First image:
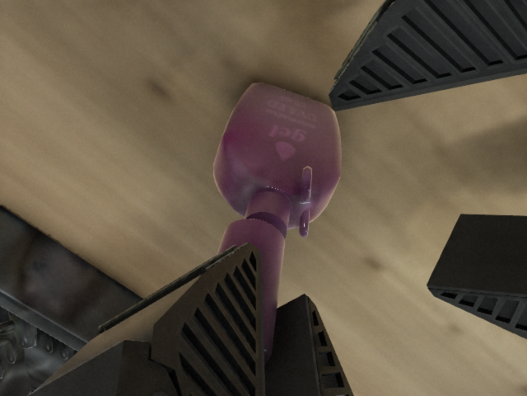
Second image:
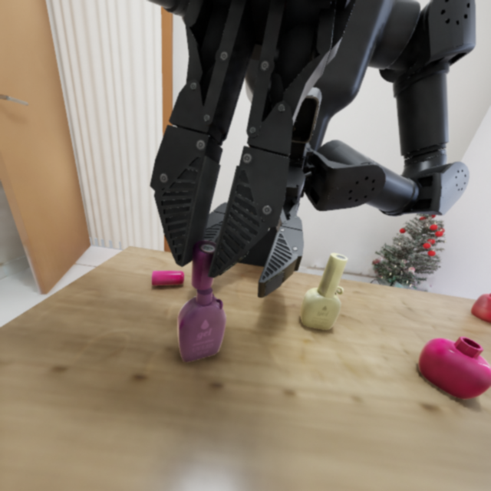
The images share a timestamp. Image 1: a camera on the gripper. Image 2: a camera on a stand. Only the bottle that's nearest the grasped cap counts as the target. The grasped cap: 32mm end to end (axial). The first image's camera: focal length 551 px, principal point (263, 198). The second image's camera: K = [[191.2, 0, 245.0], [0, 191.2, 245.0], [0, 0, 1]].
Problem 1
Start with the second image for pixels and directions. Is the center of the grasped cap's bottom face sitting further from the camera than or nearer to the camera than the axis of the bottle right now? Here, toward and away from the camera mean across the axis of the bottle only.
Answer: further
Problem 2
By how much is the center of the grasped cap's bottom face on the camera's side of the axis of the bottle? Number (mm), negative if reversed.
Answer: -0.7
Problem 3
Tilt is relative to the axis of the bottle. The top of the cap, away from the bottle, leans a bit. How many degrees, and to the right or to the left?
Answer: 3.1° to the right
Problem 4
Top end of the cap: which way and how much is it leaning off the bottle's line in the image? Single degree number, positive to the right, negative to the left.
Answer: 3.1°
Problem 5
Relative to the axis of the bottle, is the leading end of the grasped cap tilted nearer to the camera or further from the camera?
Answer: further
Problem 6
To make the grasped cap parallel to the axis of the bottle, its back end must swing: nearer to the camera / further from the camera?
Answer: further
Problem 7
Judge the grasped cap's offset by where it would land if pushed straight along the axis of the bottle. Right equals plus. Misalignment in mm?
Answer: -2.5 mm
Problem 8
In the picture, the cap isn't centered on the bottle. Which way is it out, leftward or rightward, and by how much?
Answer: Leftward, 2.5 mm
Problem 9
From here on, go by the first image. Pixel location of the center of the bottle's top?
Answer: (264, 229)
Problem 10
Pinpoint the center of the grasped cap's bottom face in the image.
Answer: (254, 237)
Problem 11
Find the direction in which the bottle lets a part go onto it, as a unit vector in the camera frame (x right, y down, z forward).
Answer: [0.13, -0.60, 0.79]
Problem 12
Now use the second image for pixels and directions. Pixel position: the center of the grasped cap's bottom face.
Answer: (201, 282)
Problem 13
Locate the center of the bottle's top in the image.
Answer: (204, 290)
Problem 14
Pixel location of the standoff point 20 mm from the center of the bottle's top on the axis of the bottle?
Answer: (206, 266)
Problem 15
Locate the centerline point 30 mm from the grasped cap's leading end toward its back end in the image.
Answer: (206, 248)
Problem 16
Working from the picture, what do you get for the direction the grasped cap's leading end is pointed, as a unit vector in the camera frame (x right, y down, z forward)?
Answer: [-0.22, 0.84, 0.50]
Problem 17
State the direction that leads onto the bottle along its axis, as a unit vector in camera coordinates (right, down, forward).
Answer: [-0.15, 0.91, 0.38]
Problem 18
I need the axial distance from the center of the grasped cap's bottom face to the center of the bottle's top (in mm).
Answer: 5.6 mm
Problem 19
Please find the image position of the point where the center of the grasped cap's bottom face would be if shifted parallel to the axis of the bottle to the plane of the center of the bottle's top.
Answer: (201, 289)
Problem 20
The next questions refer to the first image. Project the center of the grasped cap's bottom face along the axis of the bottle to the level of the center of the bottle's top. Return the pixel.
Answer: (257, 223)
